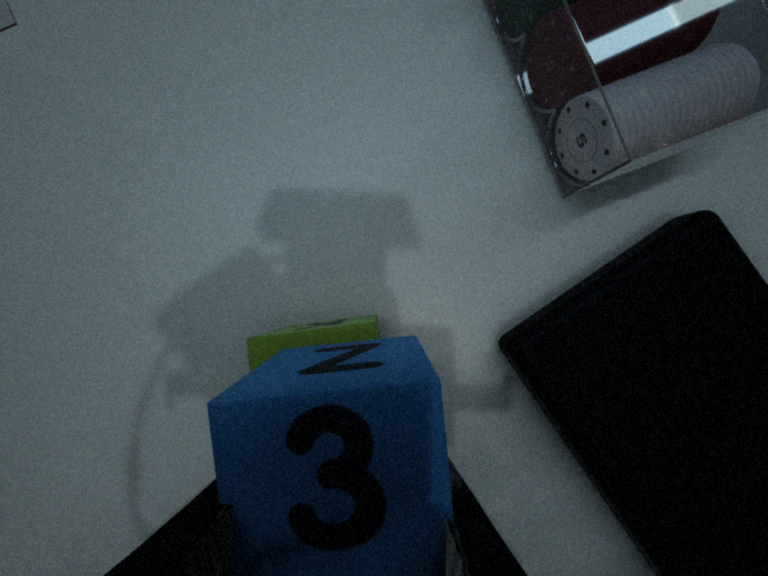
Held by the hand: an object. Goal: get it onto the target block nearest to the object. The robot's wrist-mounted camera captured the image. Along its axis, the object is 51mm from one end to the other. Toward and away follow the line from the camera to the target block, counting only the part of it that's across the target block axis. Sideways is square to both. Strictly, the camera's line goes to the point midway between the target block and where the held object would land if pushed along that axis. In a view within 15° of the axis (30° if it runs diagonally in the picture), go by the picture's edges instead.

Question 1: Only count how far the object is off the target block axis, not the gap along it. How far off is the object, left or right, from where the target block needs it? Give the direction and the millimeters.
16 mm right
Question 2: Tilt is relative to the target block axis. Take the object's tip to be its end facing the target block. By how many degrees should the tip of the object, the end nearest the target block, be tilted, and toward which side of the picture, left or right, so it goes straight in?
1.6° to the right
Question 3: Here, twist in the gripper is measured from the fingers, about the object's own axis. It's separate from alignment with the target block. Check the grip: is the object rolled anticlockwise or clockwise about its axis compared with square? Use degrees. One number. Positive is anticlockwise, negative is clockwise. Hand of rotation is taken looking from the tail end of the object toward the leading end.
8.6
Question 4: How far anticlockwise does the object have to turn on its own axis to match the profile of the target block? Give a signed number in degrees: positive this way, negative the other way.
1.7
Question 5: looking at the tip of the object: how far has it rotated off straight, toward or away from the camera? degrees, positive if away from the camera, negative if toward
-2.9°
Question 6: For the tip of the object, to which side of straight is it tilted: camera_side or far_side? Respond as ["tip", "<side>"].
["tip", "camera_side"]
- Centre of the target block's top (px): (317, 393)
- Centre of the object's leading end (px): (356, 408)
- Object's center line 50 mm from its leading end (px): (336, 505)
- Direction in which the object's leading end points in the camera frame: [0.00, -0.04, 1.00]
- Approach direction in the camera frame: [0.00, 0.02, 1.00]
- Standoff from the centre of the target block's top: 6 mm
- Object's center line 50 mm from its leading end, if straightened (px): (335, 491)
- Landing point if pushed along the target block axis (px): (357, 403)
